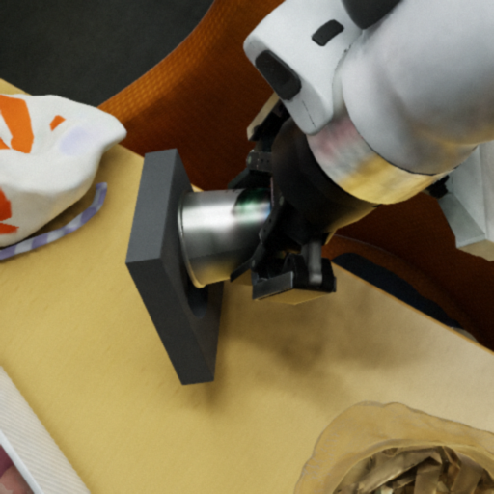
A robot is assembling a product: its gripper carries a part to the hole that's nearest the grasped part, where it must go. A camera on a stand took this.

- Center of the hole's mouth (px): (193, 269)
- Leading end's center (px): (192, 239)
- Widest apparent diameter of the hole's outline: 99 px
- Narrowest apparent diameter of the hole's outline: 27 px
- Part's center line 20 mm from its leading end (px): (220, 234)
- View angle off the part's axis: 76 degrees
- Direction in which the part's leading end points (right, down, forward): [-0.97, 0.15, 0.21]
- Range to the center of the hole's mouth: 89.1 cm
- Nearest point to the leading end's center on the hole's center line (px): (197, 268)
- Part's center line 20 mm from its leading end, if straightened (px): (220, 234)
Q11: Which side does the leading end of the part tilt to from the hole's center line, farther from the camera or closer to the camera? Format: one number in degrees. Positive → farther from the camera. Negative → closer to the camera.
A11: -1
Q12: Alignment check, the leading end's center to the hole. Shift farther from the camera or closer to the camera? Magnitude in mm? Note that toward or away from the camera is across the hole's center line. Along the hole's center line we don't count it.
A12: Hard to tell from this view: probably between 5.0 mm closer and 6.0 mm farther. I'd look again from closer, or from another side.
